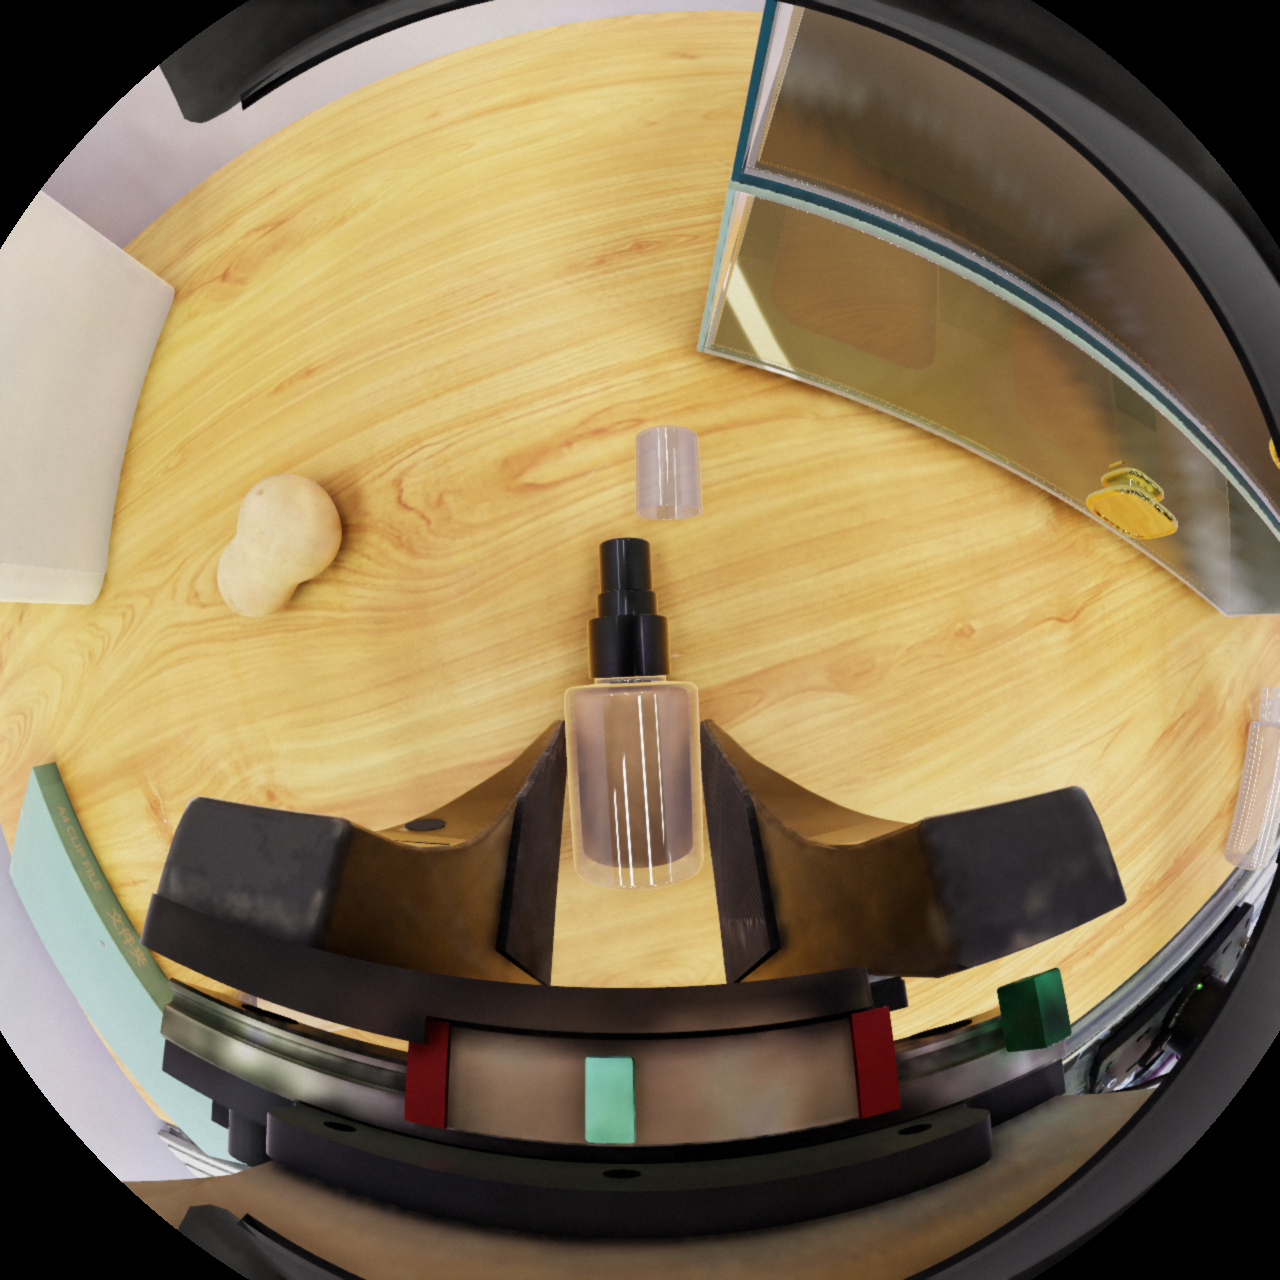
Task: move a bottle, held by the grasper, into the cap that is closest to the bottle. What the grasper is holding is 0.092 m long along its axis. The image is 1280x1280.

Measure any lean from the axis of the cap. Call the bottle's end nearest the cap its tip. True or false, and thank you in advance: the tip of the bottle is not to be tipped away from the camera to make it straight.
True
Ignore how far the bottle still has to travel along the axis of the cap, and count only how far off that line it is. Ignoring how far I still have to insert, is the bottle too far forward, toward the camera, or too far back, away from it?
It's too far forward.
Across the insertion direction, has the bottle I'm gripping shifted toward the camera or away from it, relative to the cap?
It has shifted toward the camera.
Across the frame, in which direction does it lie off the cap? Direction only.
left
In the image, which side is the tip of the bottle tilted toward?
Left
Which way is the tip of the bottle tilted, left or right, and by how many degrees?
Left, 2 degrees
